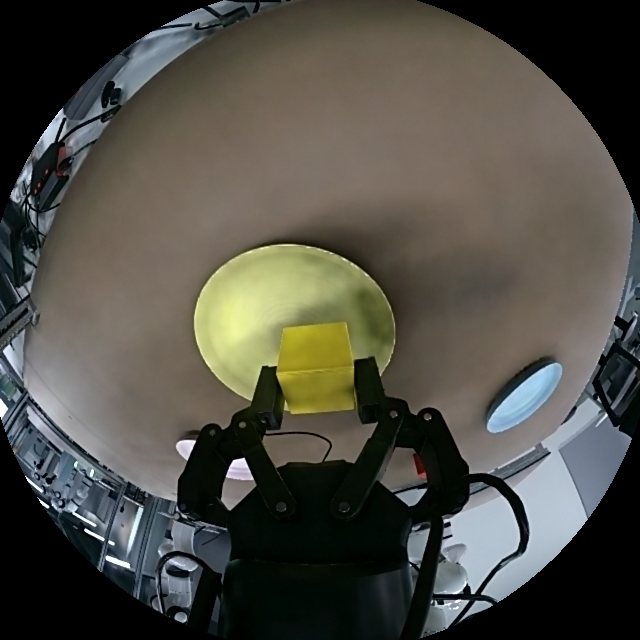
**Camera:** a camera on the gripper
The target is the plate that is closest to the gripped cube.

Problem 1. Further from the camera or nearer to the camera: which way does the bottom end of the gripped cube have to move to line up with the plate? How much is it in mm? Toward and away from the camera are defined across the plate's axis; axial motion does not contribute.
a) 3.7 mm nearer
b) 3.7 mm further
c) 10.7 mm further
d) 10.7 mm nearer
c
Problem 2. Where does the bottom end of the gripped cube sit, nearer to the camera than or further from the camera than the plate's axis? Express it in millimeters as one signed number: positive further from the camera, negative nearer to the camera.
-10.7
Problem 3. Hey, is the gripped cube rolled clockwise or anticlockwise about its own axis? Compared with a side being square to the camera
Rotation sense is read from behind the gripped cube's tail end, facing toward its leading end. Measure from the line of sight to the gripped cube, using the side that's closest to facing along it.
Anticlockwise
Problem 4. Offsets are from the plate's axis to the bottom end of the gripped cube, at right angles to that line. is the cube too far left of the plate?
no
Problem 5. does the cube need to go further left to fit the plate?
yes
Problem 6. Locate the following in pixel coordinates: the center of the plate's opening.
(291,349)
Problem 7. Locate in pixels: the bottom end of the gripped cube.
(317,347)
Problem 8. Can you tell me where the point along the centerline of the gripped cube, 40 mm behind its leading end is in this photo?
(318,384)
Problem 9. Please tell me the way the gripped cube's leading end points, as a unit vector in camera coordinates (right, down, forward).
[-0.02, -0.58, 0.82]
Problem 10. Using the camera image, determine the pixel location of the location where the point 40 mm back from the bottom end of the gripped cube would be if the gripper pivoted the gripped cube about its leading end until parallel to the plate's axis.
(317,382)
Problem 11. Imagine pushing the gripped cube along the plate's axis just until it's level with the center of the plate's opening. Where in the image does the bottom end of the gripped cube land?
(317,342)
